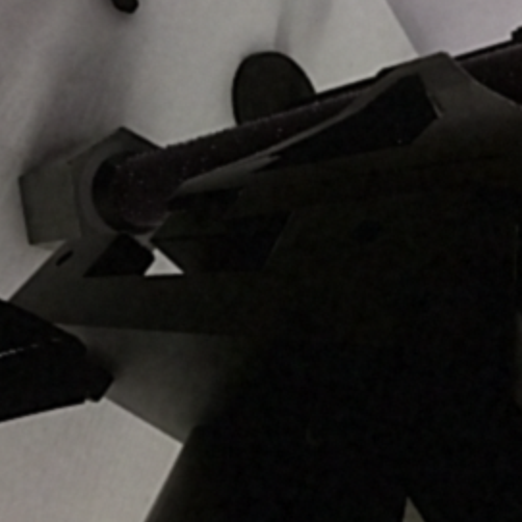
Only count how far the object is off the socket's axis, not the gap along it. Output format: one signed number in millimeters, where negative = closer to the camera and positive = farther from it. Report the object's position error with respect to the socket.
3.3
